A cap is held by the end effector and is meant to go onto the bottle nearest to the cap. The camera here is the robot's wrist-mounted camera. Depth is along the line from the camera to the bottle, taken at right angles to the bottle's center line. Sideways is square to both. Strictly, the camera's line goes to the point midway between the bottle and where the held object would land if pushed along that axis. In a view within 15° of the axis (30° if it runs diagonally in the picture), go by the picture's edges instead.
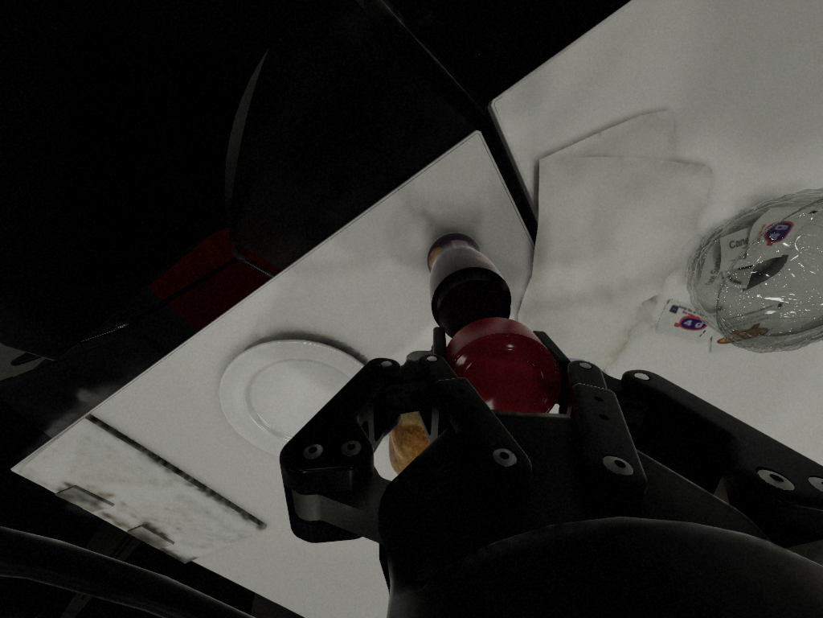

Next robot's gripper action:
Tilt the cap's tail end 10 degrees away from the camera, pivoting on its leading end. Shift the cap 12 mm towards the camera. Then guide it straight on.

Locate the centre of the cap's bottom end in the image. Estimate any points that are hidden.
[492, 363]

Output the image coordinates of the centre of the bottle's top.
[474, 313]

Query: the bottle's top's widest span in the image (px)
74

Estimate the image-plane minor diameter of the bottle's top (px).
63

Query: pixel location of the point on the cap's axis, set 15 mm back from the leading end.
[498, 379]

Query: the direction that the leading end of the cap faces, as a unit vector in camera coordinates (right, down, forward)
[0.08, -0.30, 0.95]

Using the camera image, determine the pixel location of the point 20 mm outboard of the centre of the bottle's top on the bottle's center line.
[481, 331]

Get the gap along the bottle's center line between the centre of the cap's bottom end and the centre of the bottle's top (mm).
33

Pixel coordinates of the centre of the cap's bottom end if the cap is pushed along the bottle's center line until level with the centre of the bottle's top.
[480, 330]
